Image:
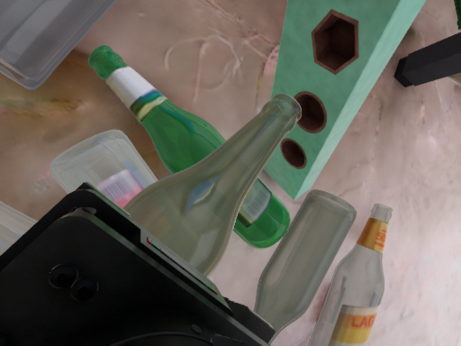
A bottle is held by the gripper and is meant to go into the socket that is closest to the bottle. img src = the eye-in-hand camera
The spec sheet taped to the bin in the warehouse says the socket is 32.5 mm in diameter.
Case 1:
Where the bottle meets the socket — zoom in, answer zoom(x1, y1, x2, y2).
zoom(140, 0, 380, 240)
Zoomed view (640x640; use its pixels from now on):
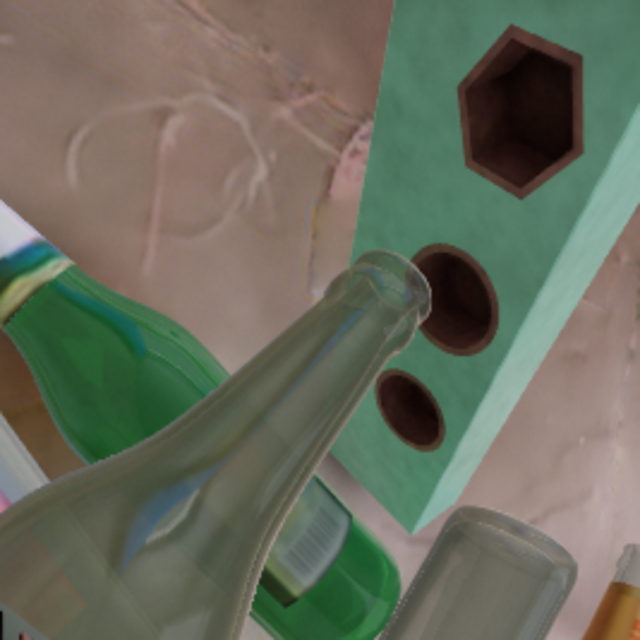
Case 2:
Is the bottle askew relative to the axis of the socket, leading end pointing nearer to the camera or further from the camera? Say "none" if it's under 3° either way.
nearer
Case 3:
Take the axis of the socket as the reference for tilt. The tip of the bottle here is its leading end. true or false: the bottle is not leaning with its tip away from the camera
true
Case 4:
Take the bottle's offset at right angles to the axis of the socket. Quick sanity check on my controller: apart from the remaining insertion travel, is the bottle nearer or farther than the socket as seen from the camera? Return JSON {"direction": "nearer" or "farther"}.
{"direction": "nearer"}
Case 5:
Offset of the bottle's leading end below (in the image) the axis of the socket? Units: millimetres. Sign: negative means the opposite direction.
-13.1
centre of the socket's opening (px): (448, 302)
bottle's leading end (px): (396, 283)
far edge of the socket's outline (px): (418, 318)
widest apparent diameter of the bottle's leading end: 88 px
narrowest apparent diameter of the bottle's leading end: 52 px
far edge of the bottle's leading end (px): (374, 296)
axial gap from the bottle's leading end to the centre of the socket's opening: 19.1 mm
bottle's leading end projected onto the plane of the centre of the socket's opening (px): (440, 258)
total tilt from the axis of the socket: 17°
